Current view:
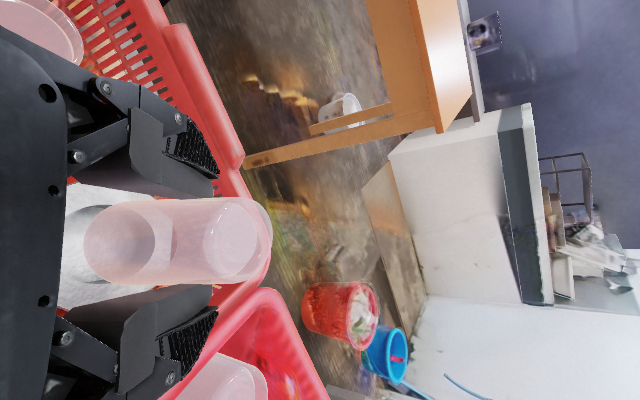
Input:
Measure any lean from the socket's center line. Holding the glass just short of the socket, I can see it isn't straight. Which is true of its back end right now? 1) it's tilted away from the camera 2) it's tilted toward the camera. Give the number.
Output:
1
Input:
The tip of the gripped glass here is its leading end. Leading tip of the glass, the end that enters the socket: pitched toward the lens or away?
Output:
Toward the lens
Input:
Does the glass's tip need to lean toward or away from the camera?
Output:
It needs to lean away from the camera.
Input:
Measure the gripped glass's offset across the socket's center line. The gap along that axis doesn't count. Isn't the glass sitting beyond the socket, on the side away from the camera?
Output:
Yes
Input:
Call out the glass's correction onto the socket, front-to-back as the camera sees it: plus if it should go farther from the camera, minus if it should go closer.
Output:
-3.3 mm
